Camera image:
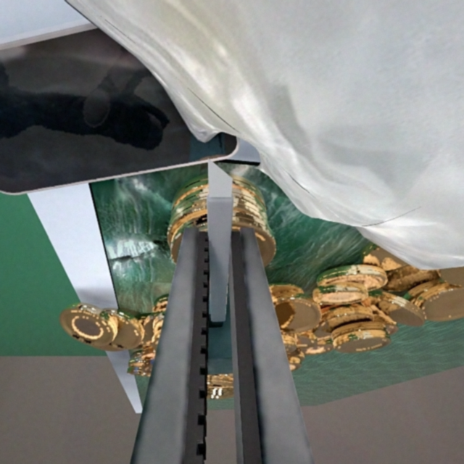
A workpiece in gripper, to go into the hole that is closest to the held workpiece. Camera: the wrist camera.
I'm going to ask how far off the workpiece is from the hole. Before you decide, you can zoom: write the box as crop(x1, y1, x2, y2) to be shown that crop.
crop(160, 280, 260, 380)
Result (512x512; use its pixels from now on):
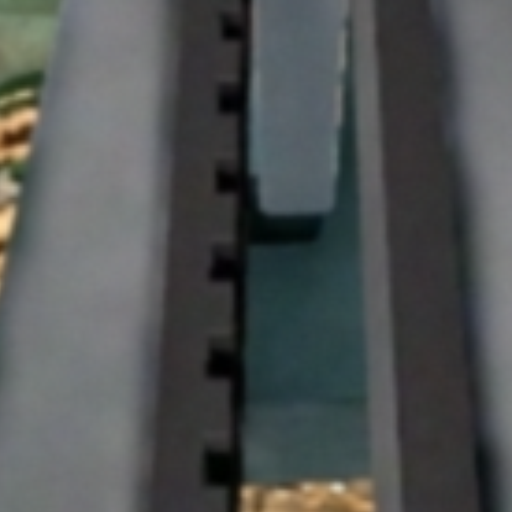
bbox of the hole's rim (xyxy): [216, 172, 324, 247]

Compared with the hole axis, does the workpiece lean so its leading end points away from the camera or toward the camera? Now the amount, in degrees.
toward, 2°

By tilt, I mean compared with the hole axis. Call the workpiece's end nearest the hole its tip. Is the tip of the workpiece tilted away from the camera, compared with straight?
No
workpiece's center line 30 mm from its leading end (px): (298, 54)
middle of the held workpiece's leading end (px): (296, 199)
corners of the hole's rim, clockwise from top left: (216, 176), (321, 172), (324, 241), (216, 247)
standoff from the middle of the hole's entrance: 8.1 mm

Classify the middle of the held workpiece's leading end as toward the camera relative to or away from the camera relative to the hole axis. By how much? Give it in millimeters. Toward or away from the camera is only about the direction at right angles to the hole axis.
toward, 2.0 mm

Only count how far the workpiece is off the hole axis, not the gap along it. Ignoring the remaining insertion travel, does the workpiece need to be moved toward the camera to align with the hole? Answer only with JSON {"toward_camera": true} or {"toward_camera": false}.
{"toward_camera": false}
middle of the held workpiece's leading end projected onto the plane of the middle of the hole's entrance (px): (295, 228)

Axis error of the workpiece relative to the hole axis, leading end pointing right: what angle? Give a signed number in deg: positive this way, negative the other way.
0
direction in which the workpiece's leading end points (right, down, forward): [-0.05, 0.64, 0.77]
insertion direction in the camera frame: [-0.05, 0.62, 0.79]
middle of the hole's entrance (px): (269, 208)

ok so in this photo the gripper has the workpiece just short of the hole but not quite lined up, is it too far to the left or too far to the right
too far to the right
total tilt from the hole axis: 2°
